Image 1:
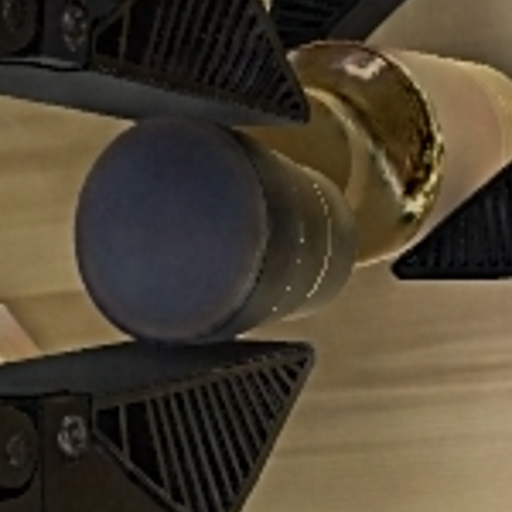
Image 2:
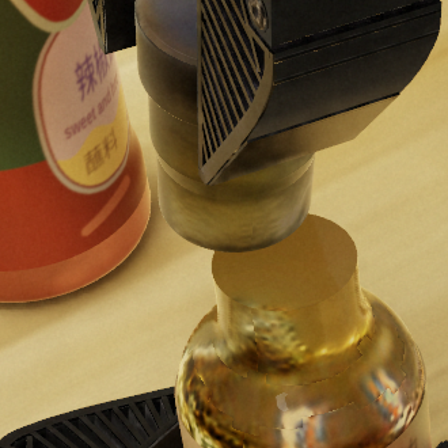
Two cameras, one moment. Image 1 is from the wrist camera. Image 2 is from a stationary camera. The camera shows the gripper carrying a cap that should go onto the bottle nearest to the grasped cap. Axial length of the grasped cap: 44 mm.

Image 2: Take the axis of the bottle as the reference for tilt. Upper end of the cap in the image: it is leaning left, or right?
right

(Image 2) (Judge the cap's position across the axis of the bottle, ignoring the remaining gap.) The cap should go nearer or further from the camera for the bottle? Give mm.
Nearer, 12 mm.

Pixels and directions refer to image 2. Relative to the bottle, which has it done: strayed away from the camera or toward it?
away

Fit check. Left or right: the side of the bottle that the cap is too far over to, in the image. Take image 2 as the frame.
Left

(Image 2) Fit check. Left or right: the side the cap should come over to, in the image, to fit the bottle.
Right

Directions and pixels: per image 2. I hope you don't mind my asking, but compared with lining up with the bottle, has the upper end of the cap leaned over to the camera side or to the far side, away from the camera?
Camera side
